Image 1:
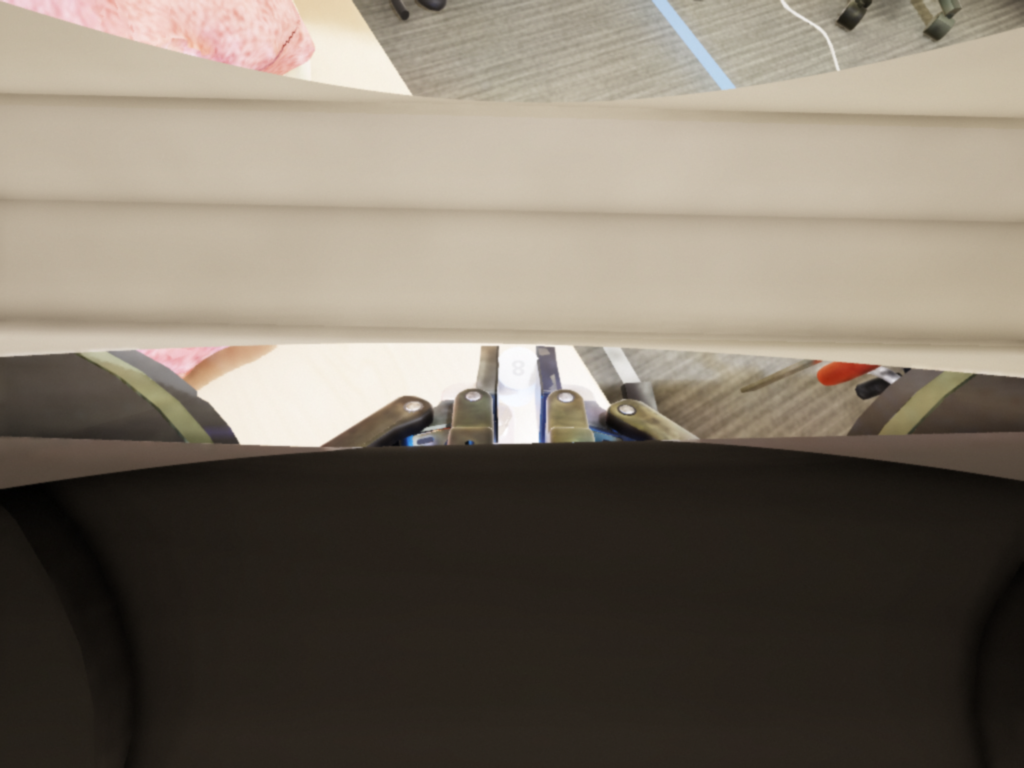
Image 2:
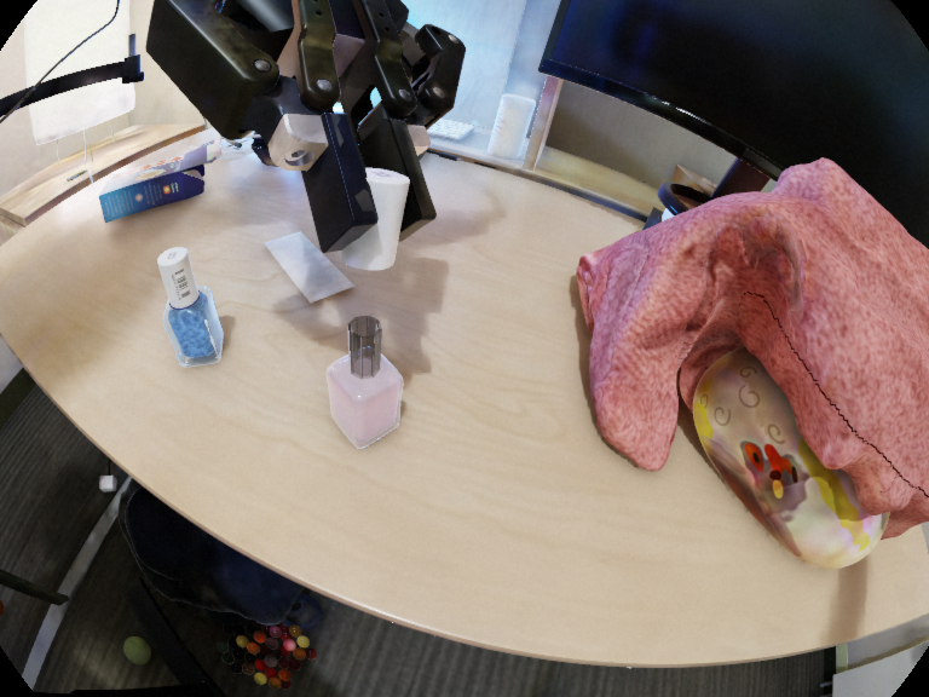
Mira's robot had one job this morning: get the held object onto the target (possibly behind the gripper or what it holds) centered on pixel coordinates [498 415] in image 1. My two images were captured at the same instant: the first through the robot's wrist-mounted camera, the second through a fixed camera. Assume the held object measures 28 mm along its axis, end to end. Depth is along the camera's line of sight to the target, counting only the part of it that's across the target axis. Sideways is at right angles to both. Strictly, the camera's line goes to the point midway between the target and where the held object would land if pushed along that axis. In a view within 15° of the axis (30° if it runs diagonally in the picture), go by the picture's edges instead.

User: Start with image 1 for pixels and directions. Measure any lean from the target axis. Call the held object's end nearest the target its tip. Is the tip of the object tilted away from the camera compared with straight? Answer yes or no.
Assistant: yes
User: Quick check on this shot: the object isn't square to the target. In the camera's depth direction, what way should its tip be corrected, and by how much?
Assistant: Toward the camera, 7°
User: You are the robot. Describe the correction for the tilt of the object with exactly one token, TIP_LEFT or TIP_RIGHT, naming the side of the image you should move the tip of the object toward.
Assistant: TIP_LEFT
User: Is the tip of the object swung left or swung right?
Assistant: It's swung right.
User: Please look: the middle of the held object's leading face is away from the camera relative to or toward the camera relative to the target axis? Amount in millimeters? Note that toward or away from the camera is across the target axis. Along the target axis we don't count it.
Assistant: Away, 4.8 mm
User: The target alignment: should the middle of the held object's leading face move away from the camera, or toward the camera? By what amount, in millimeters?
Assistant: Toward, 4.8 mm
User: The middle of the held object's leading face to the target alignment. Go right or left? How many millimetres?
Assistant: Left, 0.5 mm
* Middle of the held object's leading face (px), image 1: (516, 386)
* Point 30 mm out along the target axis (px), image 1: (508, 397)
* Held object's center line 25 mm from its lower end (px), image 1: (518, 369)
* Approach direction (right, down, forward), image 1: [-0.17, 0.31, 0.94]
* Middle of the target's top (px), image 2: (364, 326)
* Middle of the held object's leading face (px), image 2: (366, 258)
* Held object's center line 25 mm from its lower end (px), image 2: (379, 182)
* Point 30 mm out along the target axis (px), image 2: (366, 260)
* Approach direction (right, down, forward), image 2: [-0.19, 0.70, 0.69]
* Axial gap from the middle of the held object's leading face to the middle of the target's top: 34.1 mm
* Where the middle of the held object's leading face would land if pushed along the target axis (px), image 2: (364, 335)
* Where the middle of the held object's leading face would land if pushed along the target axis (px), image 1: (504, 407)
